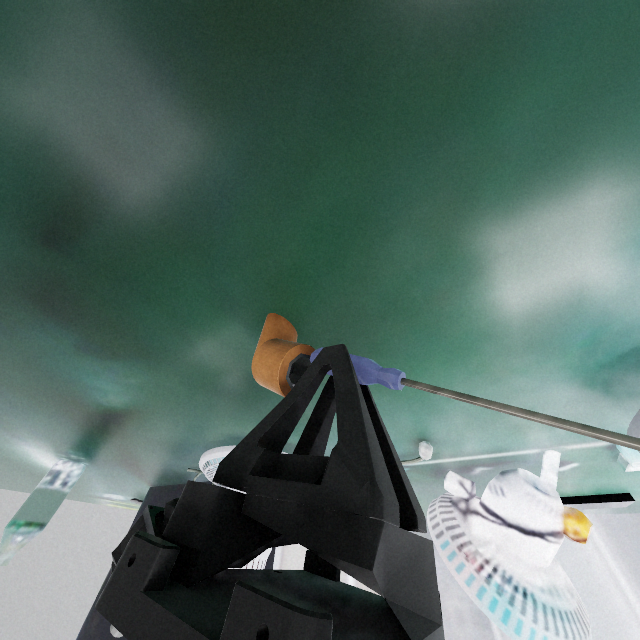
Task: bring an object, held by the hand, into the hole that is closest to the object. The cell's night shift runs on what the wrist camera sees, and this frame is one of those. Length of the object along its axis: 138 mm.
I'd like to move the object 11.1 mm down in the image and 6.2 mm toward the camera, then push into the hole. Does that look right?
Yes. It's already straight, so go ahead.
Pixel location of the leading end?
x=315, y=357
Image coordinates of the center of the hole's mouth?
x=301, y=372
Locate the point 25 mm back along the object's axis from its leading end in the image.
x=346, y=366
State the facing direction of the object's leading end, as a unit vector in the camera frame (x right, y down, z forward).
[-0.72, -0.07, 0.69]
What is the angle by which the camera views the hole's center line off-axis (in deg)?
44
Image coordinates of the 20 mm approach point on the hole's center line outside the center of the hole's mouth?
x=324, y=380
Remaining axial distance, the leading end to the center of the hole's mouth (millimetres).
2.0 mm
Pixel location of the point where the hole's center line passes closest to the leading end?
x=303, y=372
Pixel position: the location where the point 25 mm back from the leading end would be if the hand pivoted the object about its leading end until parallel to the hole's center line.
x=345, y=365
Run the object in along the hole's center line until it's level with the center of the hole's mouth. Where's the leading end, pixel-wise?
x=313, y=357
